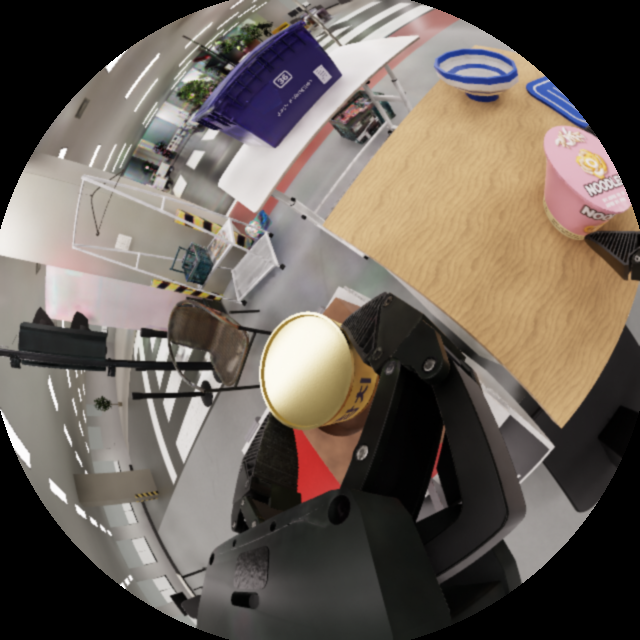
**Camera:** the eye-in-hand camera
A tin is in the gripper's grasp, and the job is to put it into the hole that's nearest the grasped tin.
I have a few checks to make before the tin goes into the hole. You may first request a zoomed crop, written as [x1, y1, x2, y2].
[250, 250, 470, 470]
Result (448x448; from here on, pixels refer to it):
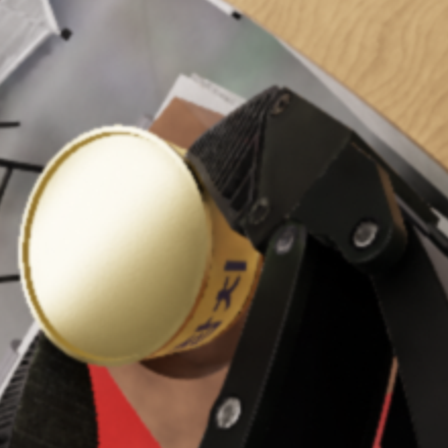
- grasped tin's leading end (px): (168, 251)
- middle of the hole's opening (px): (171, 290)
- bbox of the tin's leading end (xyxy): [93, 153, 261, 350]
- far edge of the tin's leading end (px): (93, 267)
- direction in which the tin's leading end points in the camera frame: [0.58, 0.24, 0.78]
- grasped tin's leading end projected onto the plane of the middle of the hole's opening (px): (184, 249)
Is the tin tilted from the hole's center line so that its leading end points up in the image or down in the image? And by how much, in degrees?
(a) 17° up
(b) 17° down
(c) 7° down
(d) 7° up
c
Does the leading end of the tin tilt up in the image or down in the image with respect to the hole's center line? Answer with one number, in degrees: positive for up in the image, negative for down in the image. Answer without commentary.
-7
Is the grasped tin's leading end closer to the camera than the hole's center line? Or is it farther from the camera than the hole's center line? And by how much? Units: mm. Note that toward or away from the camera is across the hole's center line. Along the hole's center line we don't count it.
closer, 9.6 mm
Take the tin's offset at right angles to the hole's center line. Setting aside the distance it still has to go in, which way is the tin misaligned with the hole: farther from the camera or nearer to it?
Nearer
